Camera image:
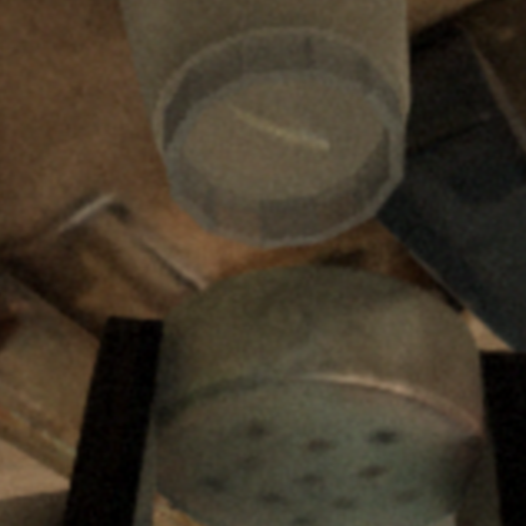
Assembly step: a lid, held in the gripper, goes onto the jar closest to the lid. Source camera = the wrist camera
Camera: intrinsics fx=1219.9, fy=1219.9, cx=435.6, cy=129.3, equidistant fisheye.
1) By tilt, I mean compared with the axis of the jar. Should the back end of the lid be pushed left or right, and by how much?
Right, 7°

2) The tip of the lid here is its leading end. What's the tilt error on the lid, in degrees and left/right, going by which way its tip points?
7° right

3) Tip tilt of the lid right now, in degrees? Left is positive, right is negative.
-7°
